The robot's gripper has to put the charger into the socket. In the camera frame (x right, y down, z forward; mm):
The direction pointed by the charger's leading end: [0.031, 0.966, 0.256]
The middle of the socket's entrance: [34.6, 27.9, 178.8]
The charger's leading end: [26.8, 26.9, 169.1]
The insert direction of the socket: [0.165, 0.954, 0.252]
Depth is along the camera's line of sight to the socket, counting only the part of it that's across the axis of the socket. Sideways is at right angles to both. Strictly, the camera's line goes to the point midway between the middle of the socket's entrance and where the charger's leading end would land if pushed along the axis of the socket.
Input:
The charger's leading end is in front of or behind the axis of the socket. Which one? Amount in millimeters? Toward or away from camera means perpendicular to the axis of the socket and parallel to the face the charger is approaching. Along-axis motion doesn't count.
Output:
in front, 9.9 mm
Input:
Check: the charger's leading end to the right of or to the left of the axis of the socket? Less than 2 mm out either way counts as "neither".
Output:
left
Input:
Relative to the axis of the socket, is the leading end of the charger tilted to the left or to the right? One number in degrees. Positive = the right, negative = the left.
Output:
-8
